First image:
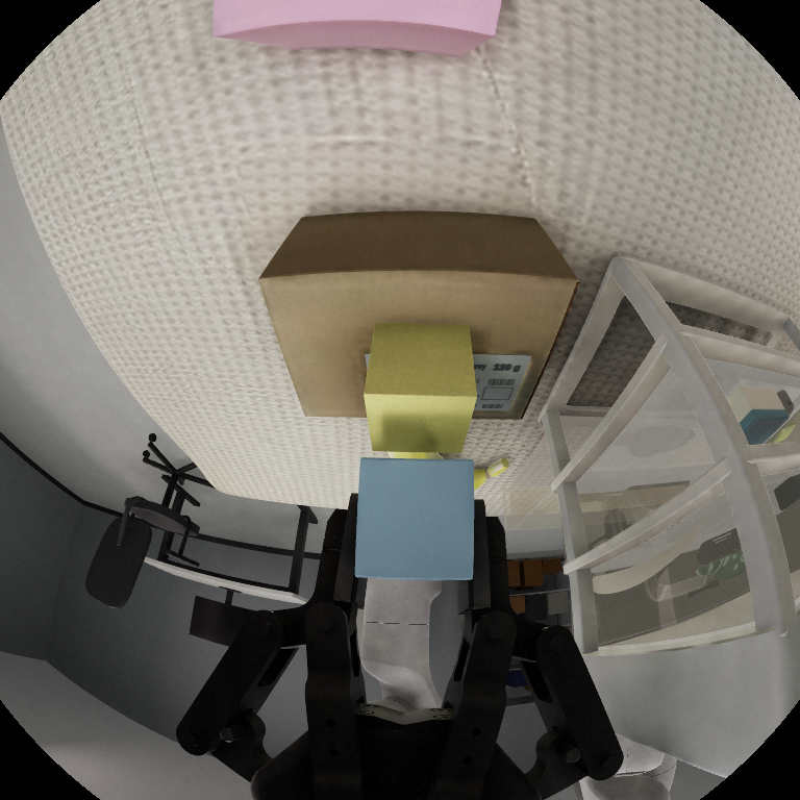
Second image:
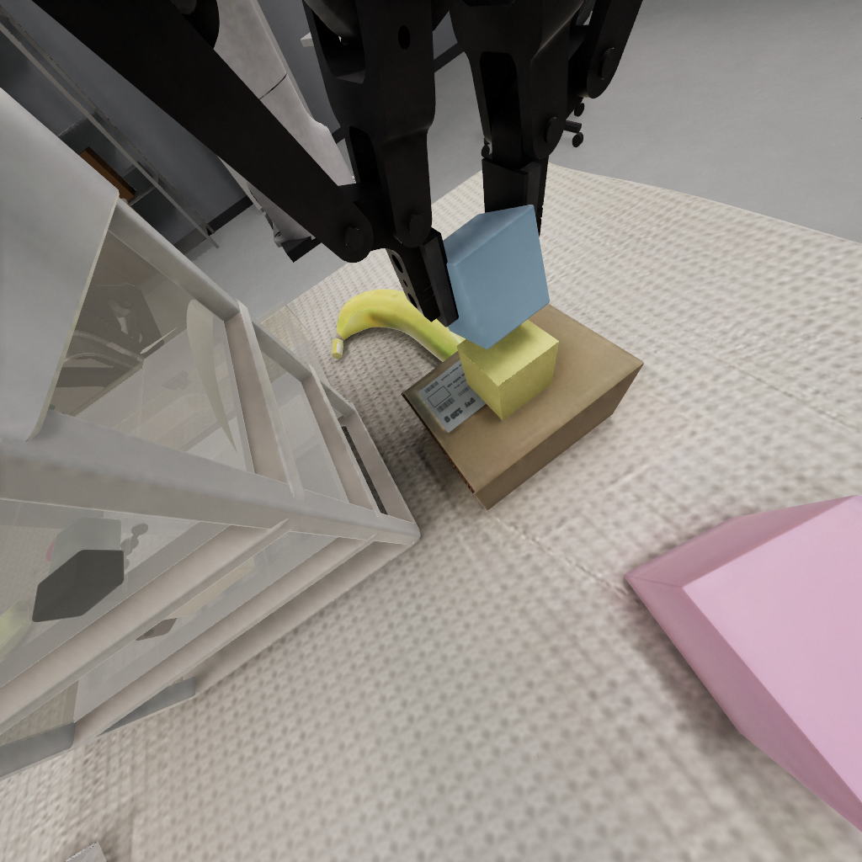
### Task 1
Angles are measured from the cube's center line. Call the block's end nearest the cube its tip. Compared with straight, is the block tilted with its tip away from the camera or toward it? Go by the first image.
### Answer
It's tilted with its tip toward the camera.
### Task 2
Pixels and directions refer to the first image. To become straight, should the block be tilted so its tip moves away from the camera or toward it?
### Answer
It should be tilted so its tip moves away from the camera.
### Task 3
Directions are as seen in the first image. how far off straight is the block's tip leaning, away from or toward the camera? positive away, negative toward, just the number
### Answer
-19°
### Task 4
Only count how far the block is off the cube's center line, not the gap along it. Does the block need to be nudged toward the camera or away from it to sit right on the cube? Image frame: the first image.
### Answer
Toward it
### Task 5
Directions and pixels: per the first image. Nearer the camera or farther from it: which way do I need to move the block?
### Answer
Nearer the camera.
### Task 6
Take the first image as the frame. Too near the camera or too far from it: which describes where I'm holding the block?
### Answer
Too far from it.
